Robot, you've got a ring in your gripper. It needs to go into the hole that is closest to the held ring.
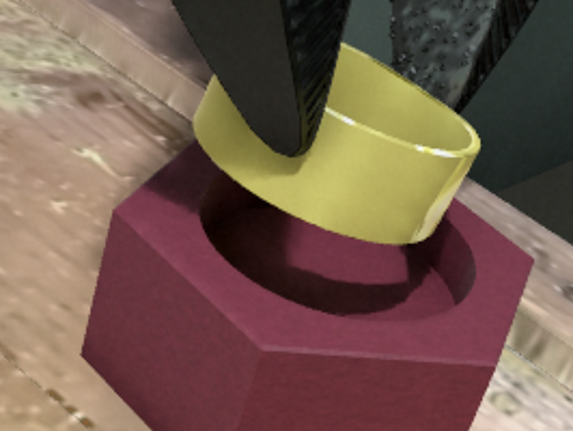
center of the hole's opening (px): (342, 234)
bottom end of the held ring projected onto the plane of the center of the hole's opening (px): (304, 215)
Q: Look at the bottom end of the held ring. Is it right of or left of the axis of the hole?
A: left
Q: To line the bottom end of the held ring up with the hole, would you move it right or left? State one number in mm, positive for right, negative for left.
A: 8.4
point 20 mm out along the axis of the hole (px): (371, 149)
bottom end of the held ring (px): (317, 173)
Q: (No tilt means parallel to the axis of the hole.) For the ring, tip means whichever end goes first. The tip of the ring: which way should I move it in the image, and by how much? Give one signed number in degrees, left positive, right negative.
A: -9°
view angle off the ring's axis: 70 degrees
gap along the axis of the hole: 10.1 mm
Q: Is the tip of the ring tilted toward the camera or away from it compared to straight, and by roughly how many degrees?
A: Toward the camera, 8°
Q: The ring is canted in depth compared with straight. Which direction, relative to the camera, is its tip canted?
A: Toward the camera
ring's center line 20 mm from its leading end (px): (362, 86)
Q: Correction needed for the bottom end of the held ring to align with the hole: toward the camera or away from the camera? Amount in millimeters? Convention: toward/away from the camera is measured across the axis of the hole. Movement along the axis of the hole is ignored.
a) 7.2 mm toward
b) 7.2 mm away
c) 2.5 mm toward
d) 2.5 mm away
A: c
